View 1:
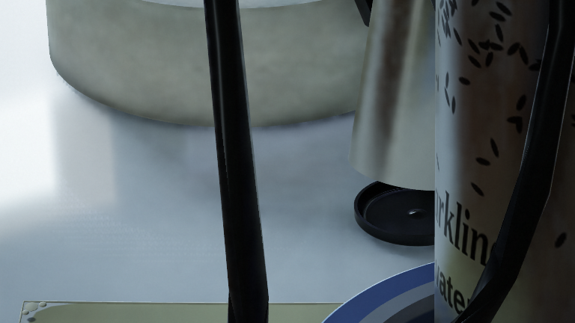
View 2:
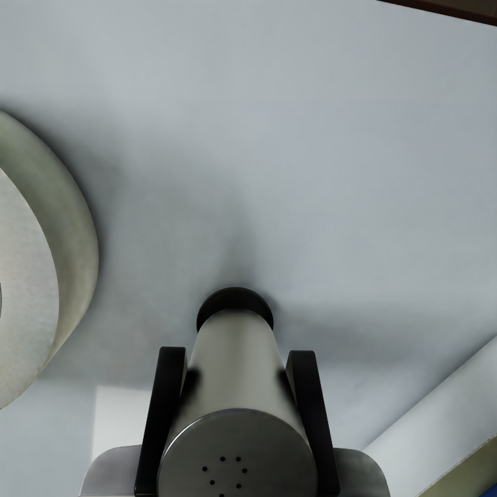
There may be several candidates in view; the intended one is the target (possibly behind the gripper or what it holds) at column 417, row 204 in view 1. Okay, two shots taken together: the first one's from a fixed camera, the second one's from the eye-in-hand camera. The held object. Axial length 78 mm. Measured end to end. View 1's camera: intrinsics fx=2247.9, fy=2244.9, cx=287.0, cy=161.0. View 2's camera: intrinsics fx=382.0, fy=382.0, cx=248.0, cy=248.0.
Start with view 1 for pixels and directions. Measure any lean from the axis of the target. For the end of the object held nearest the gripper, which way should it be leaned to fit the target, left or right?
left
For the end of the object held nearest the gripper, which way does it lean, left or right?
right
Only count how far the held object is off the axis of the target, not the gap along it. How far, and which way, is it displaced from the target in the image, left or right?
2 mm left
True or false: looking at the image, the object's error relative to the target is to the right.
False
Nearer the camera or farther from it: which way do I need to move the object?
Farther from it.
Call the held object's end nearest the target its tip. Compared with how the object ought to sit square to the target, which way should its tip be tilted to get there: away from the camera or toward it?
Away from the camera
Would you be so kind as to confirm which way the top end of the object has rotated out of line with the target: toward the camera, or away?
Away
